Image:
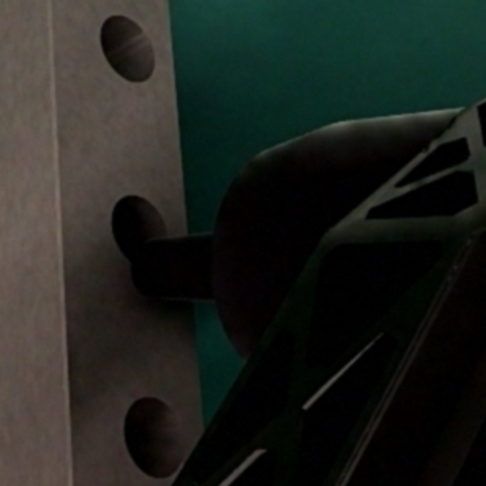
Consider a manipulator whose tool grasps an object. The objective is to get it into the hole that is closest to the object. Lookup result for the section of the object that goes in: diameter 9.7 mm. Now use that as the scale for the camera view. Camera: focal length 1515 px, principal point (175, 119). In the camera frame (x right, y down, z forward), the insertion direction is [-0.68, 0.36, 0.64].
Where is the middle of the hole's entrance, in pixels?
(140, 231)

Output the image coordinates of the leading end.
(152, 268)

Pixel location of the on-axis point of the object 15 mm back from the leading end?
(229, 266)

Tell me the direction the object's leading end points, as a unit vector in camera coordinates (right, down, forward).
[-0.68, 0.09, 0.73]

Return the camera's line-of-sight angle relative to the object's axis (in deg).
41.8

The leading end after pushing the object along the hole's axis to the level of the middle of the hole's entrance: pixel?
(145, 271)

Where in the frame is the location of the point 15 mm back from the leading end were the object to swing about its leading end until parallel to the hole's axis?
(230, 234)

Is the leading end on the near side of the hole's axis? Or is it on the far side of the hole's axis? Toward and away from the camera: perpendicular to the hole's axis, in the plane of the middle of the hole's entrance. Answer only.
Near side

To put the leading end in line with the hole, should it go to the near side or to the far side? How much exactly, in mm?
2.3 mm to the far side

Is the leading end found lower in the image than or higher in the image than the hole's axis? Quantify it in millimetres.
5.3 mm lower

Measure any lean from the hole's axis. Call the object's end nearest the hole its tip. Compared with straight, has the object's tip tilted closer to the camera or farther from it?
Farther from the camera.

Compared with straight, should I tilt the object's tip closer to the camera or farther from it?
Closer to the camera.

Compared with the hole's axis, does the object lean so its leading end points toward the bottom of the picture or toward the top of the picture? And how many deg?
14.5° up
